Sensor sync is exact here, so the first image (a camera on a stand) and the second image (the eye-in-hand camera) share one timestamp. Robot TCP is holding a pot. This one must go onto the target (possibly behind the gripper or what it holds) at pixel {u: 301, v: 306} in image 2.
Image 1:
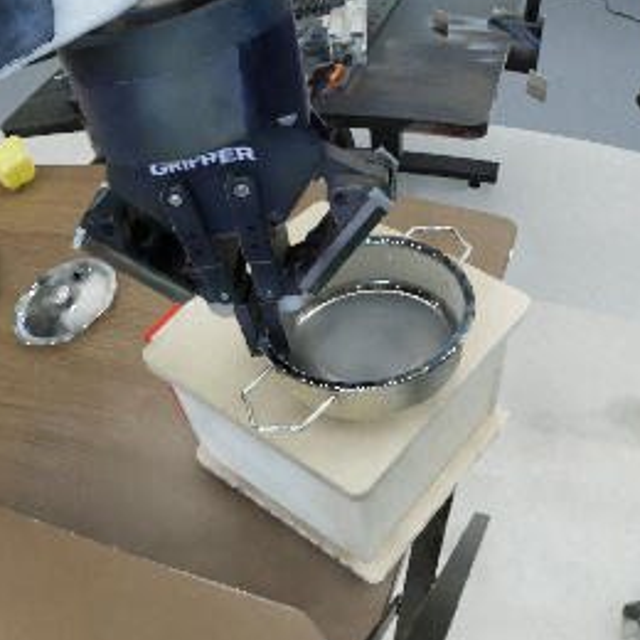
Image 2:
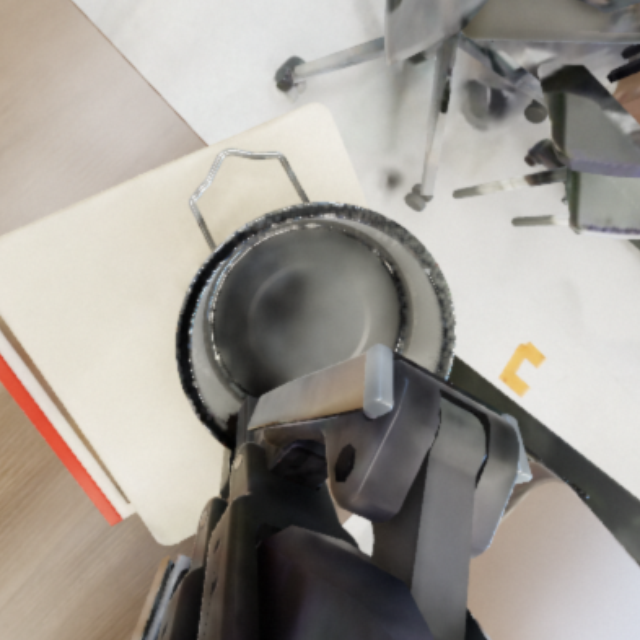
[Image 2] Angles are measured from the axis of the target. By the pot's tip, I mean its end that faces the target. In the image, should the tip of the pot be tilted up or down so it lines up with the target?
down

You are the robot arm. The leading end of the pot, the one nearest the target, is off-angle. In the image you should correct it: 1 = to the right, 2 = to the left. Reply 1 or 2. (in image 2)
2

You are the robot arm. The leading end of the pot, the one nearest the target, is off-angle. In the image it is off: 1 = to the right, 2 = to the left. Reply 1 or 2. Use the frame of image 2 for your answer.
1

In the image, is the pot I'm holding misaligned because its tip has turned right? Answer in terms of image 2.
Yes

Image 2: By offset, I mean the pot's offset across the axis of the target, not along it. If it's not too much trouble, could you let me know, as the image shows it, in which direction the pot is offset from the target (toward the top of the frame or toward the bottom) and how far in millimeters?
Toward the bottom of the frame, 7.1 mm

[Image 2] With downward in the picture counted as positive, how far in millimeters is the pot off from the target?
+7.1 mm

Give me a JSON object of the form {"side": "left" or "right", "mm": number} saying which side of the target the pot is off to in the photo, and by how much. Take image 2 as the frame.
{"side": "right", "mm": 3.0}

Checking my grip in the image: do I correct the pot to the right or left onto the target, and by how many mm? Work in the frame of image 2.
Left, 3.0 mm

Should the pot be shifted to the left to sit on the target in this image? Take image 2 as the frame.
Yes
